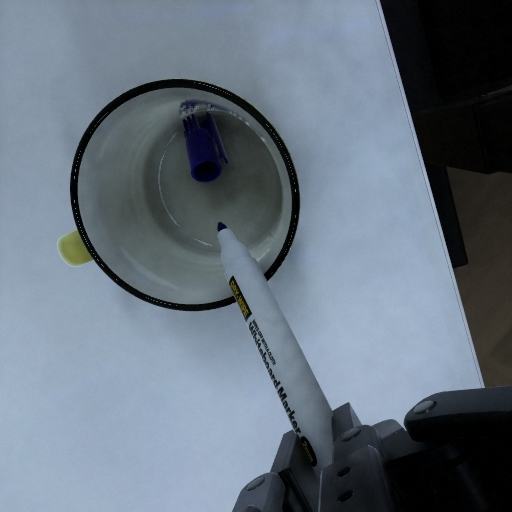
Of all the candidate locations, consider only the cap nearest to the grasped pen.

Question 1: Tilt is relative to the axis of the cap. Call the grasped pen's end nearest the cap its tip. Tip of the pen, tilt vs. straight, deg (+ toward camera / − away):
-2°
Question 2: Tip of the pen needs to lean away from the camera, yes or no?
No
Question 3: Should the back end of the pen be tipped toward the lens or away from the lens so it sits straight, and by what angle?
Away from the lens, 2°
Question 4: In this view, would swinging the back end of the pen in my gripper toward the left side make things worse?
No
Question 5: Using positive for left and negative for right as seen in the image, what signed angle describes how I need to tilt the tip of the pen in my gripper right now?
-9°
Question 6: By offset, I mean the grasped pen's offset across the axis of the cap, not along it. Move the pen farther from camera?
No
